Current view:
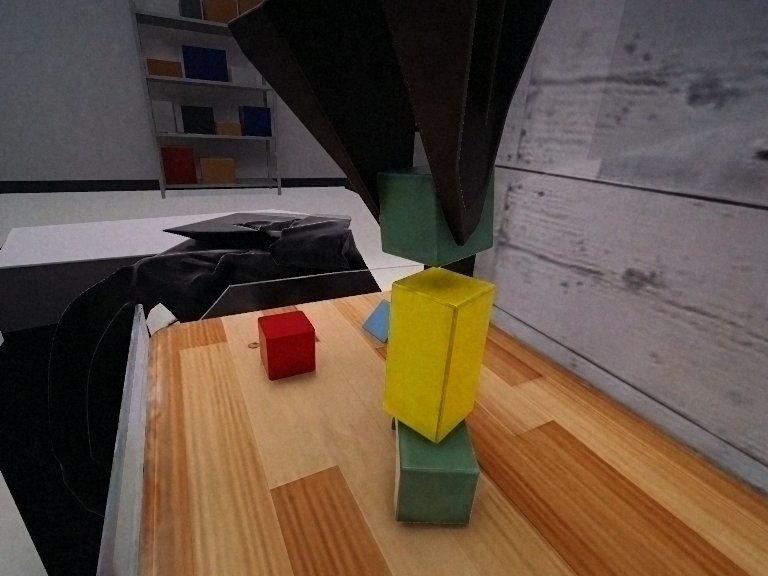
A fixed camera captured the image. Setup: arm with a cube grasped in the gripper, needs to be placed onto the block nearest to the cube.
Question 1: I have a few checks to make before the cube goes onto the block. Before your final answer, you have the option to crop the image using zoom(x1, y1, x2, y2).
zoom(290, 100, 530, 340)
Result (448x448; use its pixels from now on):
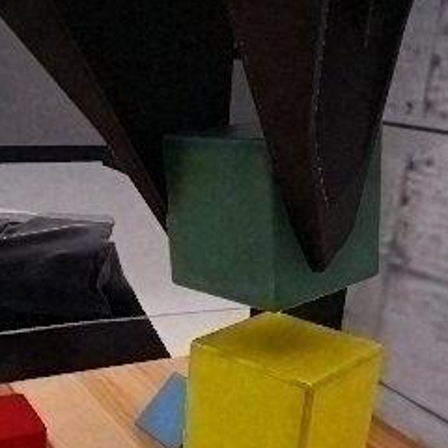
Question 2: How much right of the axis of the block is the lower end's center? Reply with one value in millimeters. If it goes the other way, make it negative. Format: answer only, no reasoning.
-4.3
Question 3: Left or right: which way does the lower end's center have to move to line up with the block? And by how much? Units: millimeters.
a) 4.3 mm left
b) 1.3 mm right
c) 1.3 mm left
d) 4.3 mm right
d
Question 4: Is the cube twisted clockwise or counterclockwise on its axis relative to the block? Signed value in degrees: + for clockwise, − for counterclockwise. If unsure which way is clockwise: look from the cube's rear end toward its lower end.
10
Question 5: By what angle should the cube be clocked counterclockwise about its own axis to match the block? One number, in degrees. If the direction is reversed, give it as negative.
10
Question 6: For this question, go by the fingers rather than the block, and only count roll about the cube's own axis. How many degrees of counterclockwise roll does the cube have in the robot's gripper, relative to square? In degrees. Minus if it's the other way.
-9
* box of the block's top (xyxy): [188, 307, 386, 385]
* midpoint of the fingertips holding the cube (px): (257, 241)
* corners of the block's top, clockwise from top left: (188, 338), (270, 307), (386, 344), (312, 385)
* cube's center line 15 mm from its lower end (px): (271, 204)
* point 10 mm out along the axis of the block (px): (294, 294)
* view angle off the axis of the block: 69°
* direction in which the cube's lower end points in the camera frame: [0.08, 0.93, 0.37]
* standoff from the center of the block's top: 11.8 mm
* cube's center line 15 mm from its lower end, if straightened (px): (281, 205)
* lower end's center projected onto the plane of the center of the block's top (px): (267, 337)
